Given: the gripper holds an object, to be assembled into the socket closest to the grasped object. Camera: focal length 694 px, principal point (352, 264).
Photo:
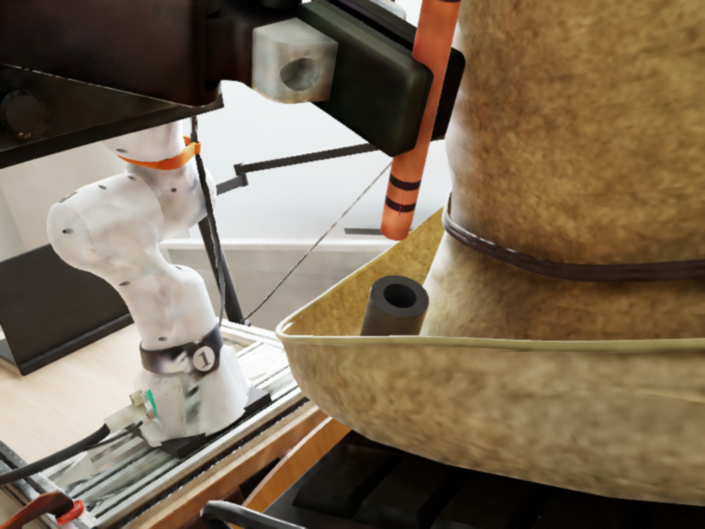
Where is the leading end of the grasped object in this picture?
(394, 232)

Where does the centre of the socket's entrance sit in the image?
(399, 295)

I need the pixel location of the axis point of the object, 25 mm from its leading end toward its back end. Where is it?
(411, 148)

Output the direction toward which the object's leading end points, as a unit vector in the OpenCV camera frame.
[-0.12, 0.76, 0.64]

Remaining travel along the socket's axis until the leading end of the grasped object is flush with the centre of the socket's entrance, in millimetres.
17.8 mm

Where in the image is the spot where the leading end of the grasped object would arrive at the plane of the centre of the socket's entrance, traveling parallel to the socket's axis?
(382, 282)

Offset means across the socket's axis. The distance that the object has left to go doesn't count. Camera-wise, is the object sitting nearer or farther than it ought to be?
farther

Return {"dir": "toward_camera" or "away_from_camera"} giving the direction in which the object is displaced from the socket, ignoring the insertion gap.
{"dir": "away_from_camera"}

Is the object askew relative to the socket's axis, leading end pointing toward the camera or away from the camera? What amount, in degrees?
1° toward

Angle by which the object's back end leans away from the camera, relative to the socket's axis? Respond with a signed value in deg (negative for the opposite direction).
+1
